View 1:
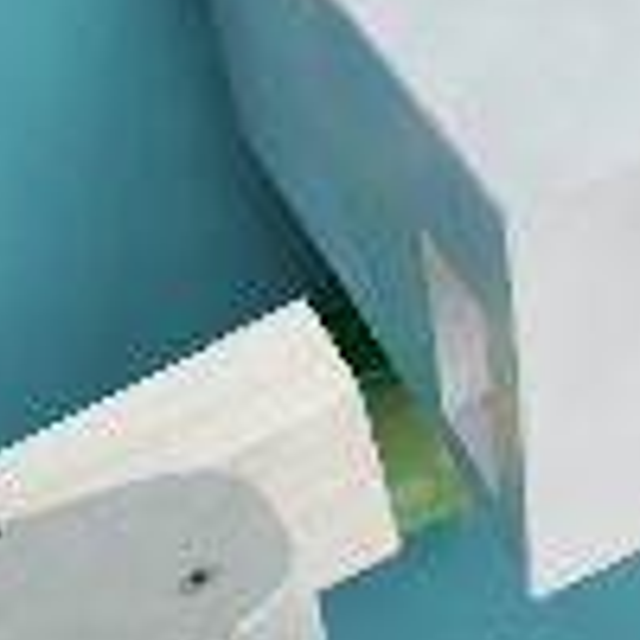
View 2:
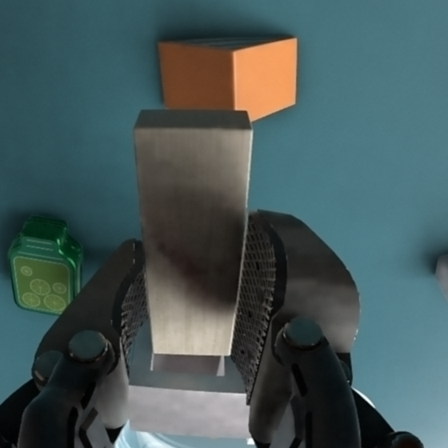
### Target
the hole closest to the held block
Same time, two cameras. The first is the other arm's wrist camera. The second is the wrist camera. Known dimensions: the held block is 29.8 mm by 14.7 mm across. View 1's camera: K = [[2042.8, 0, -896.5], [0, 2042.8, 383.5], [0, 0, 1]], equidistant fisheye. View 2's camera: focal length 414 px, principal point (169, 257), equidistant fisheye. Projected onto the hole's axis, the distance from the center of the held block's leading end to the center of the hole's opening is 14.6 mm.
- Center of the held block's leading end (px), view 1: (355, 426)
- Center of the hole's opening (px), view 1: (462, 366)
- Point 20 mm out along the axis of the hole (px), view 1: (307, 436)
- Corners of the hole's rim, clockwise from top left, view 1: (419, 224), (483, 316), (498, 502), (443, 410)
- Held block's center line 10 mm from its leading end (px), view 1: (277, 466)
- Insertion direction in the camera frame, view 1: [0.85, -0.38, -0.36]
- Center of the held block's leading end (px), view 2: (191, 340)
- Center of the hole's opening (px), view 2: (188, 358)
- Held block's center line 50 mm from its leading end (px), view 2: (193, 240)
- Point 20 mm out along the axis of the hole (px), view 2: (192, 328)
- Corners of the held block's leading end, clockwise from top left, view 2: (156, 325), (229, 327), (230, 356), (152, 353)
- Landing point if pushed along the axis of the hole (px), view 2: (188, 361)
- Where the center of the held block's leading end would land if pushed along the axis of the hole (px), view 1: (468, 375)

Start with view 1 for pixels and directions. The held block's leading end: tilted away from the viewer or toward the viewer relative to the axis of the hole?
Toward

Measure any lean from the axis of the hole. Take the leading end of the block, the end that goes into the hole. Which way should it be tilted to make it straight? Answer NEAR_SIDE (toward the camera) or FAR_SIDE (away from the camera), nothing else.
FAR_SIDE

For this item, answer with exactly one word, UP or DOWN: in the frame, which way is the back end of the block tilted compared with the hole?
DOWN

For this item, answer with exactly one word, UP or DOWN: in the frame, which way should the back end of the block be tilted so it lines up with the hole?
UP

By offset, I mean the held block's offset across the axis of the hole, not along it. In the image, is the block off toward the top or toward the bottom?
Bottom

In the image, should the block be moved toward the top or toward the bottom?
Top

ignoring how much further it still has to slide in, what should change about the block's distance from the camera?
make it farther

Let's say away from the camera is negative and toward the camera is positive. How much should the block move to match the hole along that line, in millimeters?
-1.2 mm
